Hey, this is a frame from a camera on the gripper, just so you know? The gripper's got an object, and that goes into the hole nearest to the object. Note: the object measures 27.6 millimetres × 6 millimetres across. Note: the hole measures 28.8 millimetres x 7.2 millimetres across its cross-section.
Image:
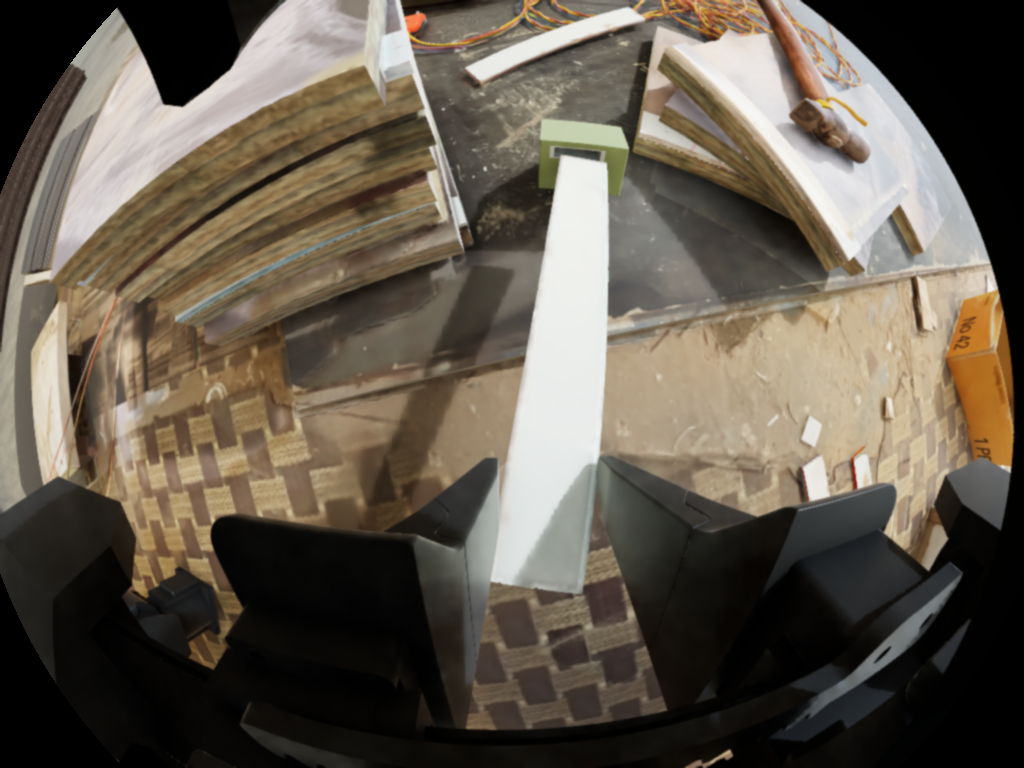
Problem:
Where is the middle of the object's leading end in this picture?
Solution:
(583,162)
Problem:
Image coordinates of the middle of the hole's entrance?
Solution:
(577,154)
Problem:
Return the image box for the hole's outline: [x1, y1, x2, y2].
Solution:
[553, 147, 601, 161]
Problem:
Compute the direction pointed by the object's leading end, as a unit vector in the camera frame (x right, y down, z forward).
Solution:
[0.17, -0.88, 0.45]
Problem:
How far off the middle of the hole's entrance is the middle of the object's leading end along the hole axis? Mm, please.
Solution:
11.7 mm
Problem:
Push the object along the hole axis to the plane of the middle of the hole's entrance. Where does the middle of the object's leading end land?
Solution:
(582,154)
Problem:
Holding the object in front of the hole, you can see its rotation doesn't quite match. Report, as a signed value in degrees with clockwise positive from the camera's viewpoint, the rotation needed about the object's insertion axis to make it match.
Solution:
-3 degrees
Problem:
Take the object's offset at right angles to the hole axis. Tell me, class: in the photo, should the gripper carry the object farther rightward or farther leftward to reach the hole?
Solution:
It should carry it farther leftward.
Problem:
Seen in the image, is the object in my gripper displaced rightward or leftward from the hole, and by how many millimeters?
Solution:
Rightward, 2.8 mm
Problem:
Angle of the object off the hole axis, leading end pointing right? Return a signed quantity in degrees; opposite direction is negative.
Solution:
+5
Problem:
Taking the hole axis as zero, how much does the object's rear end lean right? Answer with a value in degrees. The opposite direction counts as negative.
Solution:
-5
